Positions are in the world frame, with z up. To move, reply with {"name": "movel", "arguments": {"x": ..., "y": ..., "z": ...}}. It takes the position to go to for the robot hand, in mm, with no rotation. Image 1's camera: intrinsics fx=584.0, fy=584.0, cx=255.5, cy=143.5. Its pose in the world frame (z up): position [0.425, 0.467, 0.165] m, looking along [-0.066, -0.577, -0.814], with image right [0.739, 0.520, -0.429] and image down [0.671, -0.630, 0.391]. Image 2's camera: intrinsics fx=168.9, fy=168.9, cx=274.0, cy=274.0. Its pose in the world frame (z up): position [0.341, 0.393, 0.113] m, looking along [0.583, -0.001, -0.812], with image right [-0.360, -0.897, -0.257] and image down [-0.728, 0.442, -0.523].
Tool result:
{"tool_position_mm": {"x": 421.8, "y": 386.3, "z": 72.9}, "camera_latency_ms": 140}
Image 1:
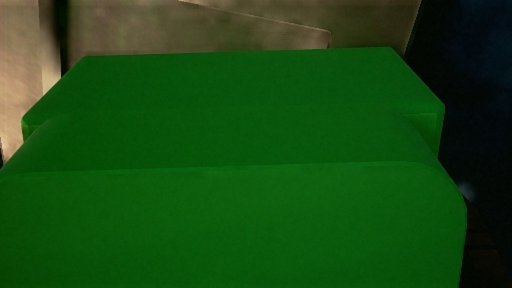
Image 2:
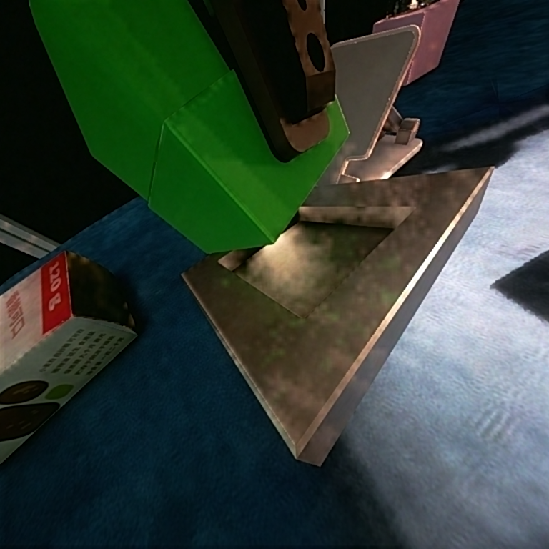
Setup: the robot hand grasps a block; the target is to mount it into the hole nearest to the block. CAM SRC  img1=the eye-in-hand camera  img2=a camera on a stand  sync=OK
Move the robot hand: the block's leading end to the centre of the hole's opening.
{"name": "movel", "arguments": {"x": 398.4, "y": 380.6, "z": 64.8}}
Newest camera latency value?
140 ms
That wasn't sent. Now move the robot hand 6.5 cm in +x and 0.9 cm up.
{"name": "movel", "arguments": {"x": 486.8, "y": 386.3, "z": 81.9}}
